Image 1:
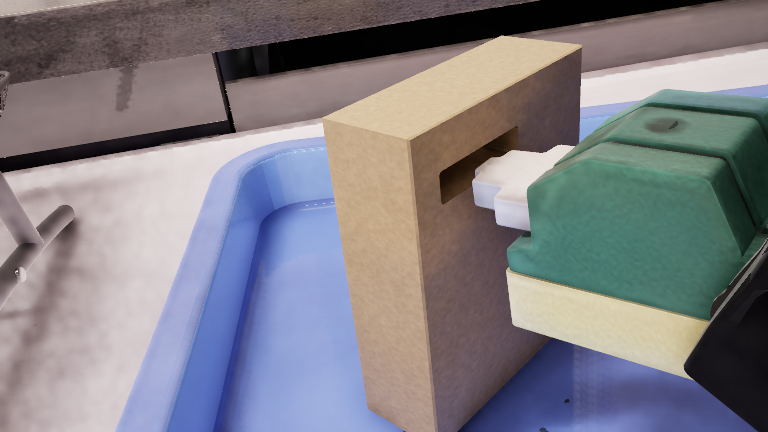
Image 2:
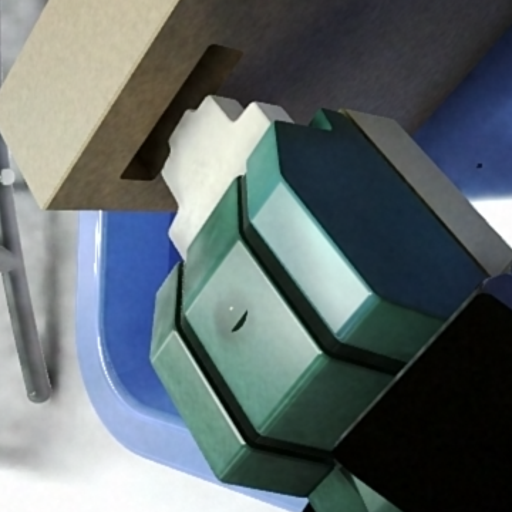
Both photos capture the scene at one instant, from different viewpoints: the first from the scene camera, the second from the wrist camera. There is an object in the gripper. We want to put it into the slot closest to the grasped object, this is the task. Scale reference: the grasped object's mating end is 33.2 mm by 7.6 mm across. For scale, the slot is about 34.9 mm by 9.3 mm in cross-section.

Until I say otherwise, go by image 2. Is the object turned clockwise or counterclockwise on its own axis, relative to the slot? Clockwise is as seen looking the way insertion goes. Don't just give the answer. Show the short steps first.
Across its leading end, its midline runs from (180, 144) to (202, 108)
Matched to the slot, that would run from (179, 144) to (202, 108)
So it's rolled about 2° counterclockwise
Final answer: counterclockwise
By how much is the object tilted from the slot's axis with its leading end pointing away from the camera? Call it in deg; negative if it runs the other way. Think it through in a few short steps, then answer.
If it were straight, the object would be seen about 55° from end-on
It's seen about 50° from end-on
Its back end leans 55 - 50 = 5° toward the camera, so its leading end points away from the camera
Final answer: +5
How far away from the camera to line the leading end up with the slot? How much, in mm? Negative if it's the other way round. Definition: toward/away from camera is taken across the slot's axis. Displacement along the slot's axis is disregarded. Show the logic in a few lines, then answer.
Image 2: leading end at (190, 126), slot at (179, 117)
Image 1: leading end at (483, 175), slot at (481, 163)
Let g be the gap along the axis, d the offset away from image 2's camera, and s the offset to the right in image 2
s ≈ 0.8 mm
In image 2 it looks 2.7 mm out along the axis: 0.81 g + 0.59 d = 2.7
In image 1 it looks 2.9 mm across the axis (down is positive): 1.0 d + 0.05 s = 2.9
Solving: g = 1.3 mm, d = 2.9 mm
Final answer: -2.9
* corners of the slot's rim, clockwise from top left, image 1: (438, 172), (518, 124), (518, 155), (441, 205)
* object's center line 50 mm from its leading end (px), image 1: (676, 205)
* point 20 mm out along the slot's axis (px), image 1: (547, 180)
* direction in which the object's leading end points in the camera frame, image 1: [-0.76, -0.17, 0.63]
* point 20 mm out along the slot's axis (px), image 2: (230, 190)
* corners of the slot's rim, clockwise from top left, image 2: (210, 43), (245, 51), (153, 181), (118, 179)
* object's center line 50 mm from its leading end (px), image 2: (325, 319)
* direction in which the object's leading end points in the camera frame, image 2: [-0.50, -0.68, 0.54]
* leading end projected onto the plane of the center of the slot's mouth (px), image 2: (187, 122)
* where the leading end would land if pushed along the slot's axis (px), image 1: (479, 174)
